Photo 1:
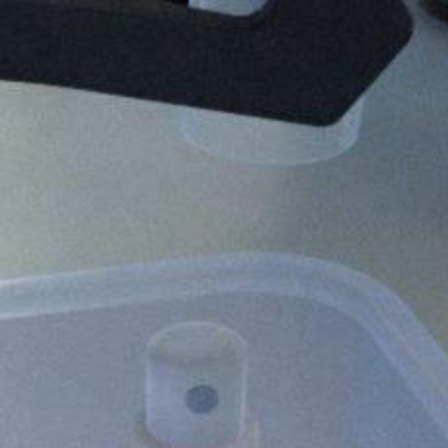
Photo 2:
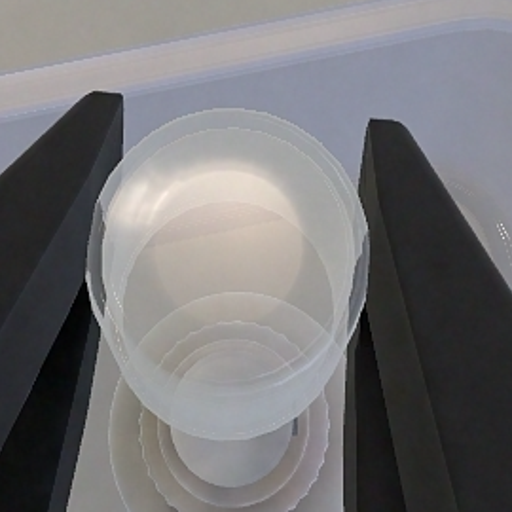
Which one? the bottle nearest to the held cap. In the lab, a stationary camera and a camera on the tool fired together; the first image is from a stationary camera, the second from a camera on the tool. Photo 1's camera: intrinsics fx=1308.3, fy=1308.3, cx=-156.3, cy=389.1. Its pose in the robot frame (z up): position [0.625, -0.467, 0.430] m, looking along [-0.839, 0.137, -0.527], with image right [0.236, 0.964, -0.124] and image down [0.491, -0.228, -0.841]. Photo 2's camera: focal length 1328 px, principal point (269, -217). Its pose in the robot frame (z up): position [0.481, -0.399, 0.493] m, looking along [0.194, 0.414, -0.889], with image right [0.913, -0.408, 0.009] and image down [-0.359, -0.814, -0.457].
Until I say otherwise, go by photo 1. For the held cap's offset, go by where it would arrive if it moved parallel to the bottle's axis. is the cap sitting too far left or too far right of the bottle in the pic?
too far right

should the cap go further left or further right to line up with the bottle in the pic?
further left
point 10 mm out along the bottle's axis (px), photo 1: (198, 278)
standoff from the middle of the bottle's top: 31 mm
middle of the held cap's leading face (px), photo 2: (228, 309)
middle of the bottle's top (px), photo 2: (231, 416)

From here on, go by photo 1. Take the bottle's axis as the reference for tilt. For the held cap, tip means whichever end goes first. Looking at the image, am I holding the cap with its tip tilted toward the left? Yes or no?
Yes
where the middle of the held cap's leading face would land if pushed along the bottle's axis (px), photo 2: (233, 338)
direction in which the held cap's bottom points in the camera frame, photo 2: [-0.03, 0.52, 0.85]
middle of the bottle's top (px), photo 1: (196, 342)
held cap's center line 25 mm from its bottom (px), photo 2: (228, 249)
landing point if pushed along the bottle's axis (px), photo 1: (256, 342)

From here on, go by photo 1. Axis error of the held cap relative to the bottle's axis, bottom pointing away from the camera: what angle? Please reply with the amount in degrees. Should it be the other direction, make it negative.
0.7
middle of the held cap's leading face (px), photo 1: (266, 132)
